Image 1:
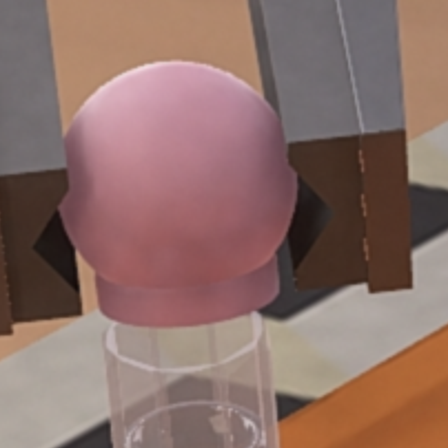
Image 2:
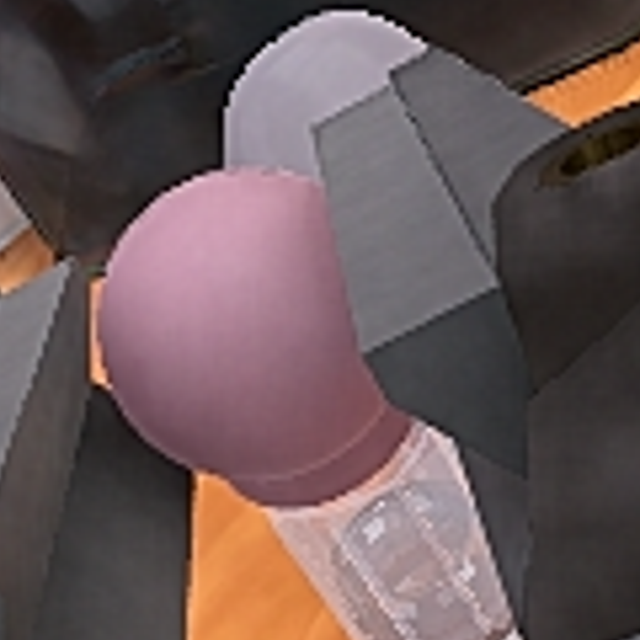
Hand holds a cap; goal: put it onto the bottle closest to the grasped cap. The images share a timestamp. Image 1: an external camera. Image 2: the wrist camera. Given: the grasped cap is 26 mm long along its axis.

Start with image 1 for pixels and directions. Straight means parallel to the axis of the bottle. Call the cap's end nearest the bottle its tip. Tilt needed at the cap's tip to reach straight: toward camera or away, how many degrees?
Away, 10°
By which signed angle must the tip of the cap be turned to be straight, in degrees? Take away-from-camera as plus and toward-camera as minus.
+10°
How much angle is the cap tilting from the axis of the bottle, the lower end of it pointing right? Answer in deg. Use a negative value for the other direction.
1
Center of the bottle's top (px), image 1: (185, 332)
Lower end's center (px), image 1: (189, 298)
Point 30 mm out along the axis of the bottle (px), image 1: (160, 80)
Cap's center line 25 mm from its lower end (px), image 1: (164, 73)
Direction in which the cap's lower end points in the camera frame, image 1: [0.10, 0.93, 0.36]
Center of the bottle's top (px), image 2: (344, 444)
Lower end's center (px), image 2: (317, 417)
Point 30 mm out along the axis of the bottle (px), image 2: (177, 183)
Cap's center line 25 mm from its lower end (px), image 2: (184, 226)
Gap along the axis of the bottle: 4.0 mm
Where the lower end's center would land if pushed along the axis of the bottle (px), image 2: (337, 449)
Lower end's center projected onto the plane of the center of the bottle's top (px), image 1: (192, 331)
